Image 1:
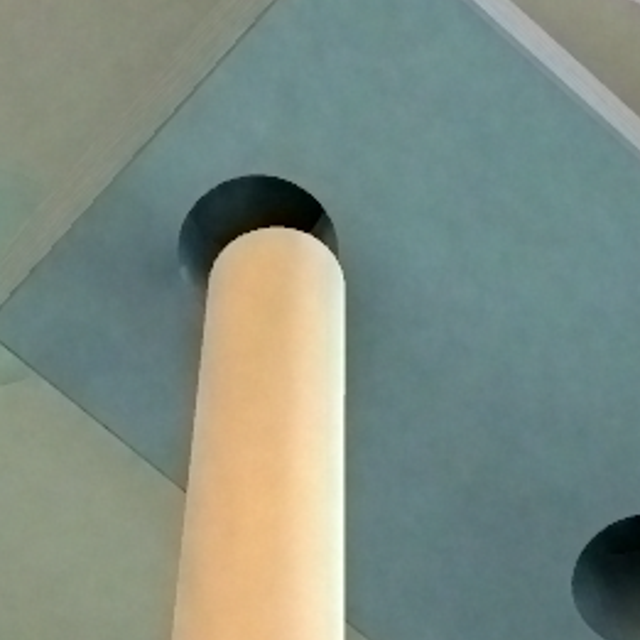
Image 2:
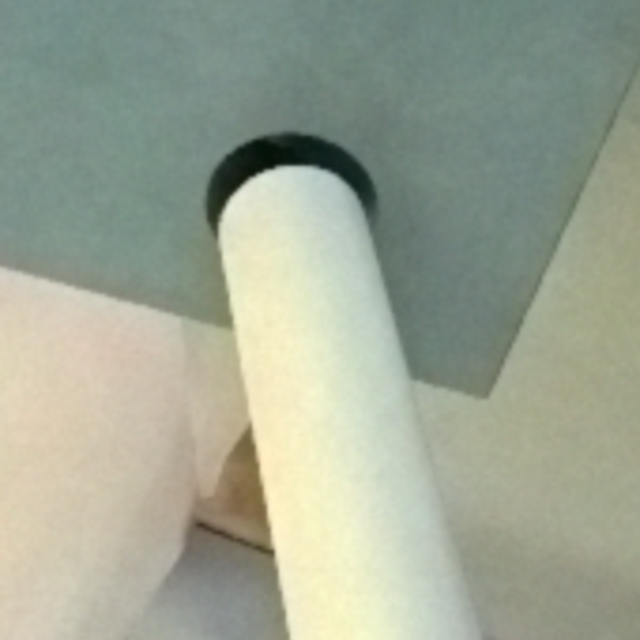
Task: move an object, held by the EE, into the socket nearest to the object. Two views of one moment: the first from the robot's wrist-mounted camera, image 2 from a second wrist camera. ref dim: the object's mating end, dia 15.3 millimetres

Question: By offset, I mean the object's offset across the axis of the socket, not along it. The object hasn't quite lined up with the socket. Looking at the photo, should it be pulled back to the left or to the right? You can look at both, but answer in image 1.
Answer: It should be pulled back to the left.

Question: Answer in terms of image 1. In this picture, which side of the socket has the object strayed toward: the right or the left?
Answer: It has strayed toward the right.

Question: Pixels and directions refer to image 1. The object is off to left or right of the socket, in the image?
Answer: Right

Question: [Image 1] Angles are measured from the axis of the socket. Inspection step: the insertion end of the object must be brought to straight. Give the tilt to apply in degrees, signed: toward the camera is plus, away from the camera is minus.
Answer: -10°

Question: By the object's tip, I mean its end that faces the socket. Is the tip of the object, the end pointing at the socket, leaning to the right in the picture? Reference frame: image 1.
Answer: Yes

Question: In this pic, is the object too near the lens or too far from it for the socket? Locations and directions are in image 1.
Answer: Too far
